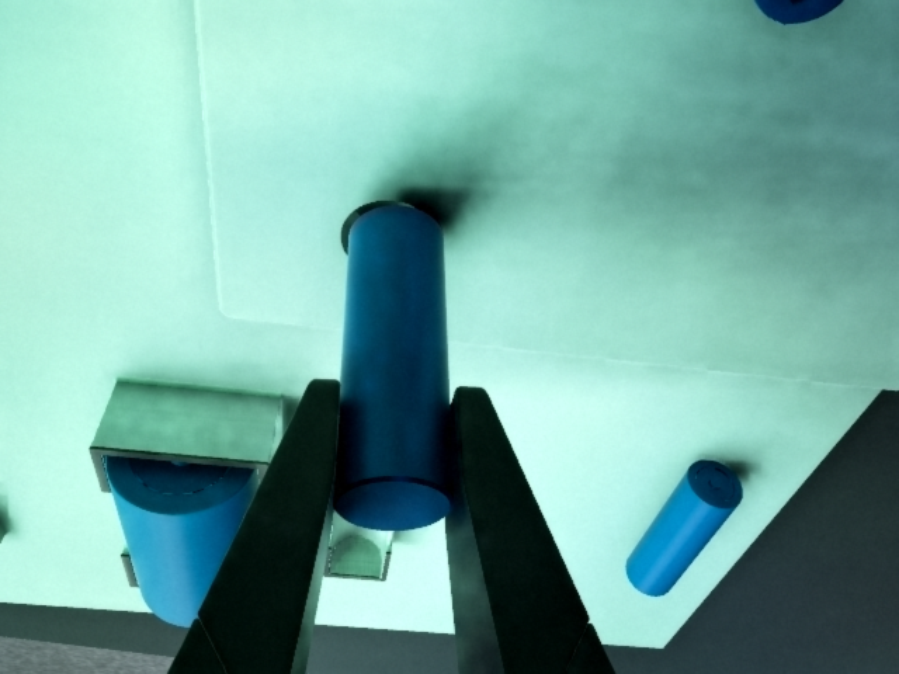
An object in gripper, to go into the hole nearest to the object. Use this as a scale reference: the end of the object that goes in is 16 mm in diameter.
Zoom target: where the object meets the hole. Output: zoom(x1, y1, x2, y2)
zoom(160, 110, 710, 660)
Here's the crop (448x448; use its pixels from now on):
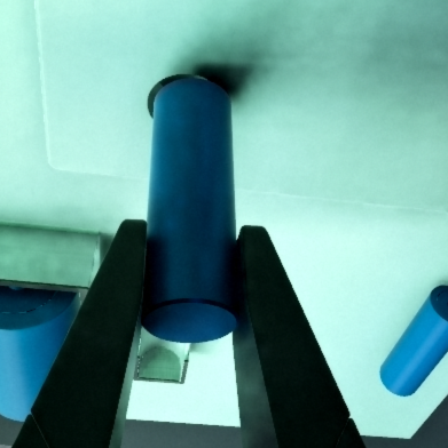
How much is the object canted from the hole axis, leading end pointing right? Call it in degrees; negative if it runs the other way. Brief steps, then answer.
Leading end at [192, 104]
30 mm back along its center line: [191, 224]
If it were straight, that would be at [184, 212]
The difference has a component of 8.5 px right
At about 5.65 px/mm, that's 8.5 / 5.65 = 1.5 mm
Its back end leans asin(1.5 / 30) = 3° that way, so its leading end points left
=> -3
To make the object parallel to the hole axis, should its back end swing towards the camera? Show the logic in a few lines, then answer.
Leading end at [192, 104]
30 mm back along its center line: [191, 224]
If it were straight, that would be at [184, 212]
The difference has a component of 12.1 px away from the camera
At about 3.7 px/mm, that's 12.1 / 3.7 = 3.3 mm
Its back end leans asin(3.3 / 30) = 6° that way, so its leading end points towards the camera
=> yes
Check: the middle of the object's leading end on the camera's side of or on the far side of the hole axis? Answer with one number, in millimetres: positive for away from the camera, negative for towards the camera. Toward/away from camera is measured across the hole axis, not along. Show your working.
Leading end at [192, 104], hole at [186, 106]
Gap along the axis ≈ 3.6 mm
Pushed straight in, it lands at [193, 94]
Its miss has a component of 13.0 px towards the camera
Scale that way ≈ 3.68 px/mm
Offset = 13.0 / 3.68 = 3.5 mm
=> -3.5
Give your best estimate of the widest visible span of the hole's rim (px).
78
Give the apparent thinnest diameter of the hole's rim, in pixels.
61
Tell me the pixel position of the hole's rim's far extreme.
[184, 135]
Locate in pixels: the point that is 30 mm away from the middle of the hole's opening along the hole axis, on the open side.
[177, 209]
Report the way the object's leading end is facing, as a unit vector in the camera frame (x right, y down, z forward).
[-0.03, -0.79, 0.61]
